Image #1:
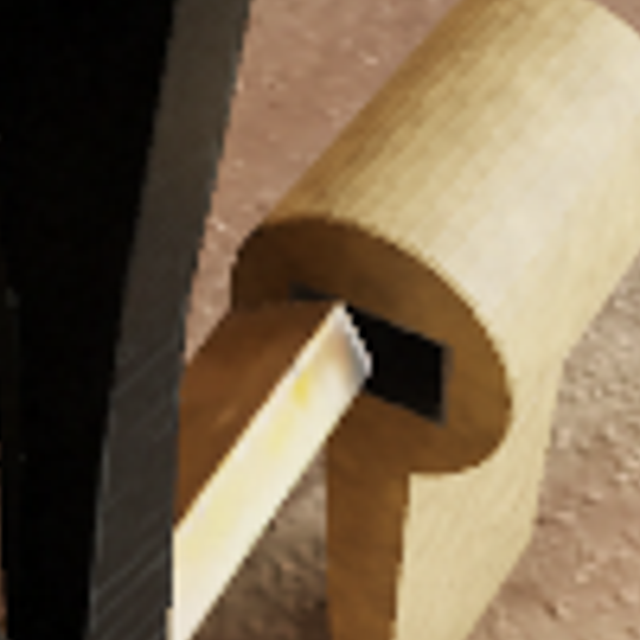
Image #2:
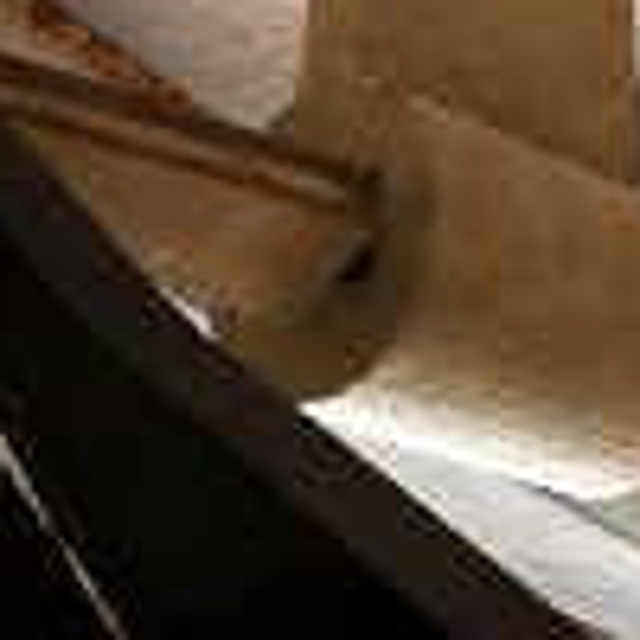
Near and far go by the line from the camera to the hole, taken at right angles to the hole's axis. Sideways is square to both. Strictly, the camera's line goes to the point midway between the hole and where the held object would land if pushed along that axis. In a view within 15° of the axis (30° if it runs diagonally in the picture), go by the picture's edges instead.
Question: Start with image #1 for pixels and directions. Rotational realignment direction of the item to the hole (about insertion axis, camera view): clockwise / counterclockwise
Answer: clockwise
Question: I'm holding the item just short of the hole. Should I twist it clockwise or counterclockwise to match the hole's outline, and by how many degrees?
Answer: Clockwise, 29 degrees.
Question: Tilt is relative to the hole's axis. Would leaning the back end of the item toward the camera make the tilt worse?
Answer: Yes
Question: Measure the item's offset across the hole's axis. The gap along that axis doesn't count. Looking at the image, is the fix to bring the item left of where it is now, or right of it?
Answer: The fix is to bring it right.
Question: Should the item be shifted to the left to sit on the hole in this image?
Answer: No
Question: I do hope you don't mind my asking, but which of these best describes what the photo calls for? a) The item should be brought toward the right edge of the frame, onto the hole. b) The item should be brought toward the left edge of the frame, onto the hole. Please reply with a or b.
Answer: a
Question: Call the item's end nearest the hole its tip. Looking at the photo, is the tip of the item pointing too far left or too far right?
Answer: It's pointing too far left.
